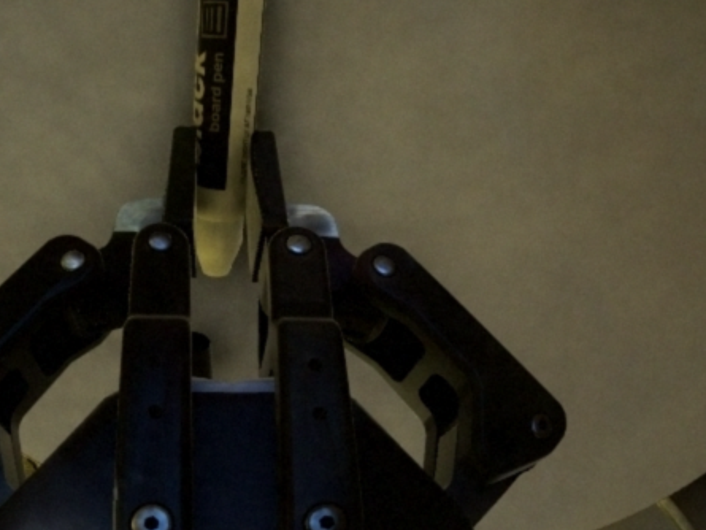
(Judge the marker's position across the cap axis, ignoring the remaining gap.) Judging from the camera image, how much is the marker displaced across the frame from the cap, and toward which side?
8.3 mm toward the right
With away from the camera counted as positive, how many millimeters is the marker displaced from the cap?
-2.7 mm
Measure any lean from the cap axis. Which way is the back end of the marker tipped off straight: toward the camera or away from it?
The back end is tipped toward the camera.
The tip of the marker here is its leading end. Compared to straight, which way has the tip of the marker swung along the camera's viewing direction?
Away from the camera
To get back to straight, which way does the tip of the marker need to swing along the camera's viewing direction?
Toward the camera
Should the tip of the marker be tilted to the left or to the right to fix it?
The tip should be tilted to the right.
